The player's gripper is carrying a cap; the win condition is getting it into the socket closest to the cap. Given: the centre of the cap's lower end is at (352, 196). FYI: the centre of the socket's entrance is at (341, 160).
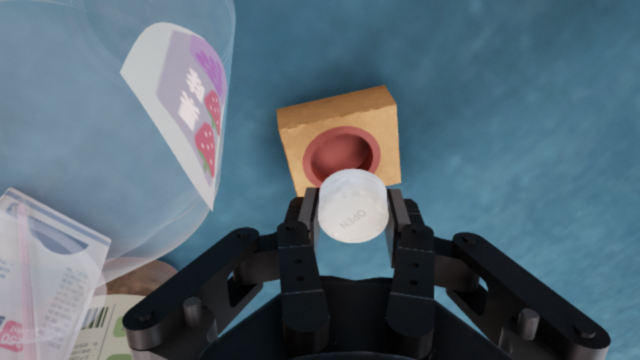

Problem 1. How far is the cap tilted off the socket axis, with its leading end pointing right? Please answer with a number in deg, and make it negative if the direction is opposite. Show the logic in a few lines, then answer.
Leading end at (352, 196)
10 mm back along its center line: (352, 209)
If it were straight, that would be at (357, 209)
The difference has a component of 3.9 px left
At about 2.12 px/mm, that's 3.9 / 2.12 = 1.8 mm
Its back end leans asin(1.8 / 10) = 10° that way, so its leading end points right
Final answer: 10
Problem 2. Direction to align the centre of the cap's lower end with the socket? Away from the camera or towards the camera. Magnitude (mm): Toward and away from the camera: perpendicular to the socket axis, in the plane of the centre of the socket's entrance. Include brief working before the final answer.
Leading end at (352, 196), socket at (341, 160)
Gap along the axis ≈ 26.9 mm
Pushed straight in, it lands at (342, 164)
Its miss has a component of 3.9 px away from the camera
Scale that way ≈ 1.48 px/mm
Offset = 3.9 / 1.48 = 2.6 mm
Final answer: 2.6 mm towards
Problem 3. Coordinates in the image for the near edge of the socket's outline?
(333, 135)
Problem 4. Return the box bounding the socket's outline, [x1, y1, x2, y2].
[310, 133, 372, 185]
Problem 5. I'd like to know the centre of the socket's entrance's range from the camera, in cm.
21.7 cm
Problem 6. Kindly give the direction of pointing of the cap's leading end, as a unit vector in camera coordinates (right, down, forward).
[0.06, -0.60, 0.80]
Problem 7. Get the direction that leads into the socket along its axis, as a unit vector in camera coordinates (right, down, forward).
[-0.14, -0.60, 0.79]
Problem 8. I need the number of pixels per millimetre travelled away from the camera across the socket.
1.5
